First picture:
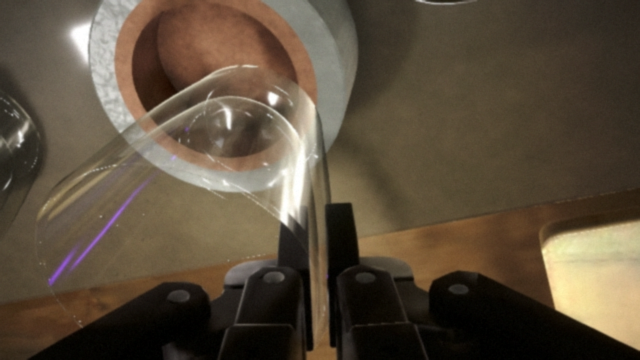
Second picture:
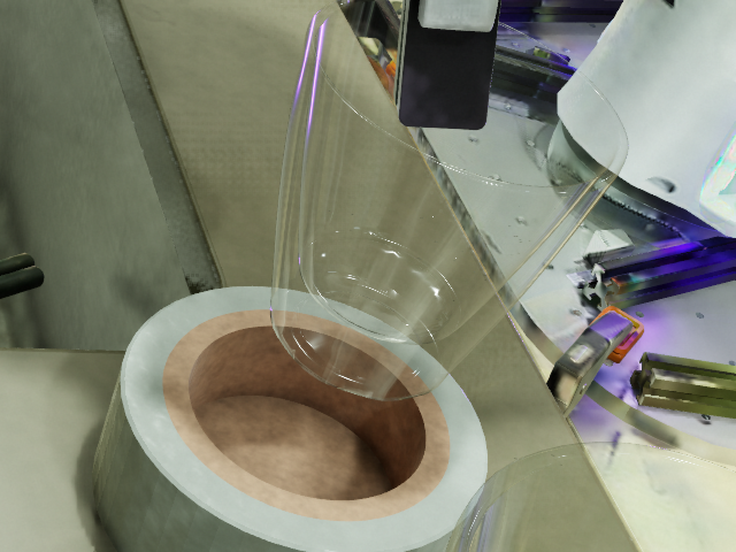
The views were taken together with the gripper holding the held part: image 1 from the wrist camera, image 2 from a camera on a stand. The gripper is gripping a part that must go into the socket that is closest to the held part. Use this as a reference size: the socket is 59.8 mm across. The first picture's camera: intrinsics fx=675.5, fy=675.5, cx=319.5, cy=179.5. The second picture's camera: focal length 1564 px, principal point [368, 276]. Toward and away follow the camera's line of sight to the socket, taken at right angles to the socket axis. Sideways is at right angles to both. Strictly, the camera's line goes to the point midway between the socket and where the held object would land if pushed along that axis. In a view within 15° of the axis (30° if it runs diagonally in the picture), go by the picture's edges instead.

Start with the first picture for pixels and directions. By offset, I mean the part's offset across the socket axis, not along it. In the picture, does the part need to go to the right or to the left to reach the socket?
It needs to go to the left.

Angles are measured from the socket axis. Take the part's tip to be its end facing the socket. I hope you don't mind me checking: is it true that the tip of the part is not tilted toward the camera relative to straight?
No

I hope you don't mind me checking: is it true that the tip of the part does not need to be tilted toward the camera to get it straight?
Yes
